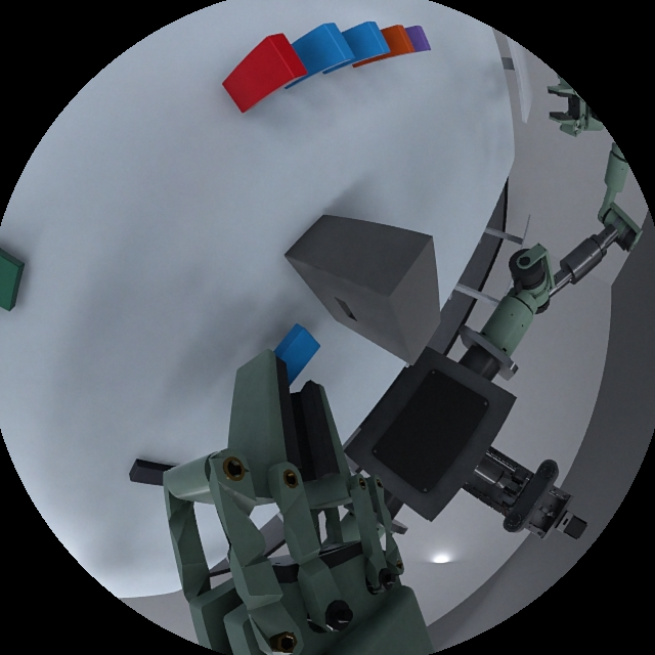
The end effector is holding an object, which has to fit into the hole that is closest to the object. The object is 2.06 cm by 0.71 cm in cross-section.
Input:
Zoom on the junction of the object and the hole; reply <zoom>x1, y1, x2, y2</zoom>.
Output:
<zoom>250, 220, 410, 380</zoom>
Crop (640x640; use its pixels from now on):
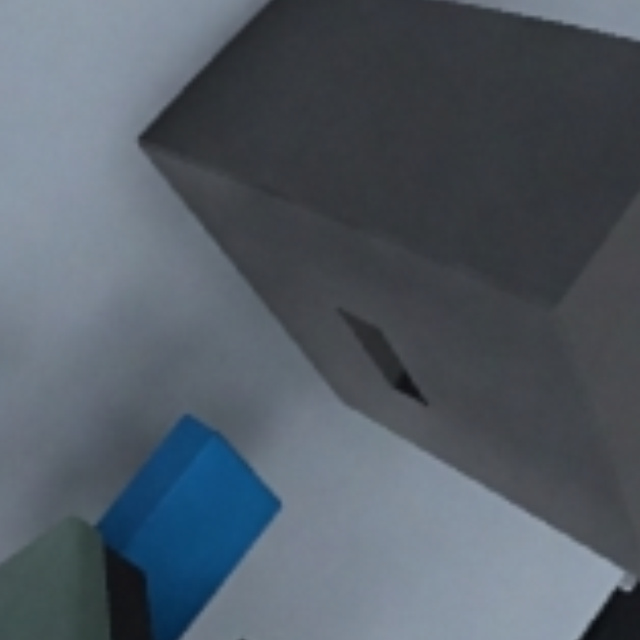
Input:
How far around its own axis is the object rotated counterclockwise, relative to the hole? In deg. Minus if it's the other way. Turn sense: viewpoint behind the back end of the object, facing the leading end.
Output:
-1
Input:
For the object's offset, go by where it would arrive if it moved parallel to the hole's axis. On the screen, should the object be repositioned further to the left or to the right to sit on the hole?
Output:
It should be repositioned further to the right.
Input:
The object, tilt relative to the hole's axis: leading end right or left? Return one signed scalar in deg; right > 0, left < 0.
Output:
0
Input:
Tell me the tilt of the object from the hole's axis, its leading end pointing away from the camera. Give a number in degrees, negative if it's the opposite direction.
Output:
4
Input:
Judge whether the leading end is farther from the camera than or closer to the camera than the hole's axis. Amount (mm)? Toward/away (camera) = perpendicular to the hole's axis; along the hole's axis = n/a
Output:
Hard to tell from this view: probably between 10.0 mm closer and 1.0 mm farther. I'd look again from closer, or from another side.
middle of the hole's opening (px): (384, 359)
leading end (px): (237, 459)
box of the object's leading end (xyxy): [184, 409, 286, 505]
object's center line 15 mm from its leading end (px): (168, 547)
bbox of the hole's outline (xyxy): [334, 305, 430, 408]
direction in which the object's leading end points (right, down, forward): [0.60, -0.77, 0.21]
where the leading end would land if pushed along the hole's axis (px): (352, 316)
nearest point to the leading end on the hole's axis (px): (277, 495)
